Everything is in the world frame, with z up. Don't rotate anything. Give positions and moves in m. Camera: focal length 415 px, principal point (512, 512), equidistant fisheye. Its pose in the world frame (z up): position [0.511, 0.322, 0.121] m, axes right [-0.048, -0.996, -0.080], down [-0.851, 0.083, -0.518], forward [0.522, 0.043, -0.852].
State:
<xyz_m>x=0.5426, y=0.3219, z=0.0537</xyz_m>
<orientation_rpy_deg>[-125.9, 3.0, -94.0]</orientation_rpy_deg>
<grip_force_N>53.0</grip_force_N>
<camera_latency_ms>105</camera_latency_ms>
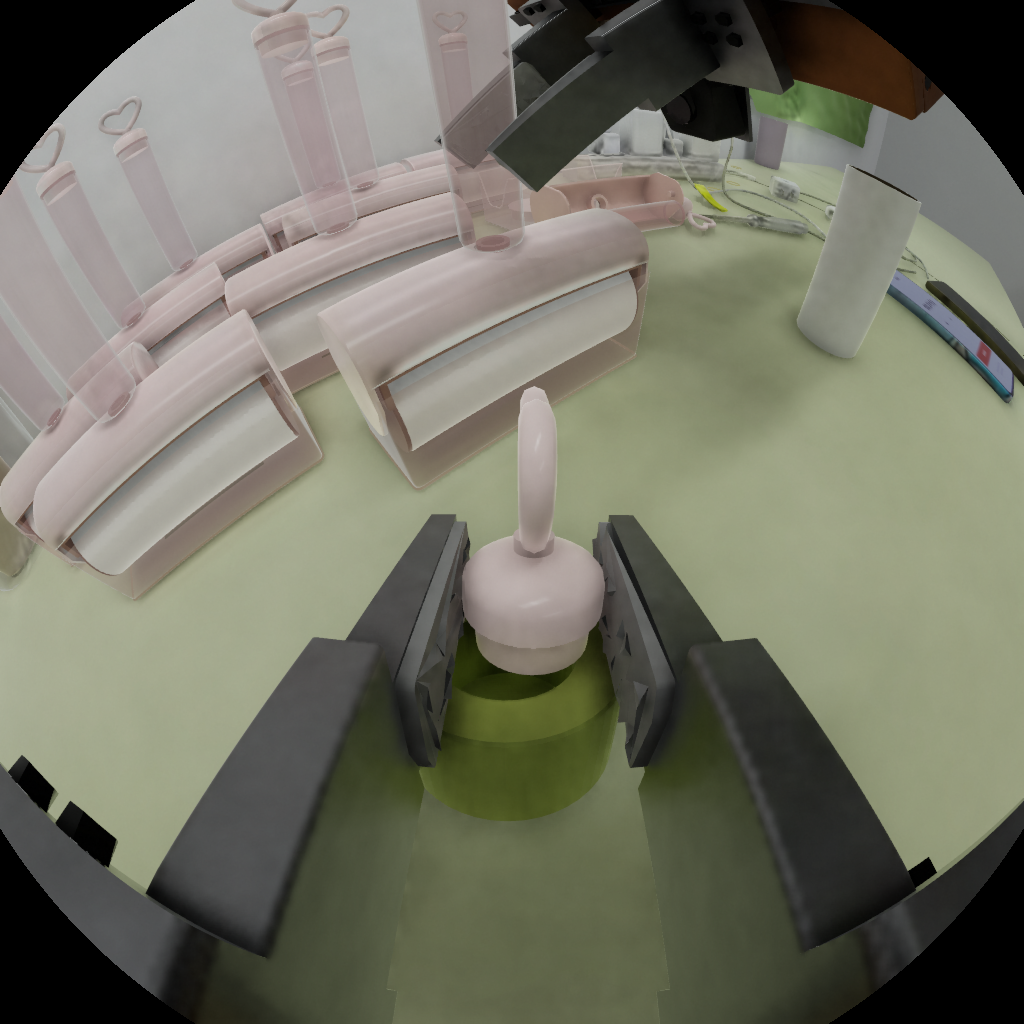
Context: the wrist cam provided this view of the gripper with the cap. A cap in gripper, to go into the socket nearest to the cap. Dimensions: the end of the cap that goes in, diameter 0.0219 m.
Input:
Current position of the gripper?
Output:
x=0.5426, y=0.3219, z=0.0537
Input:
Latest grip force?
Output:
53.0 N
